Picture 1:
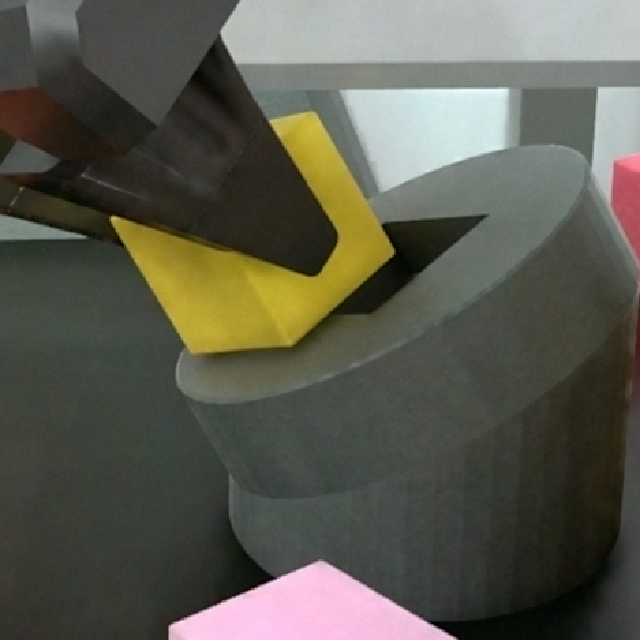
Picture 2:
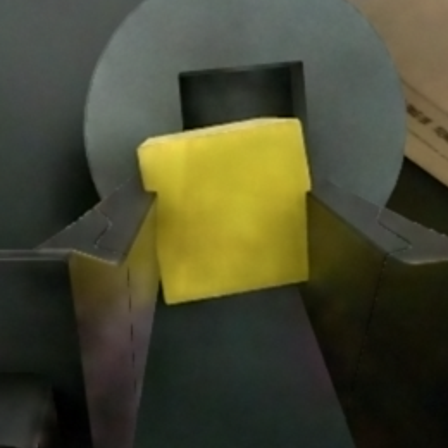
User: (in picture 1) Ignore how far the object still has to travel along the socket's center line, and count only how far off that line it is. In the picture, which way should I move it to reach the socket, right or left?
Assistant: right

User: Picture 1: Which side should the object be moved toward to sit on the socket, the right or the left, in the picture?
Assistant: right
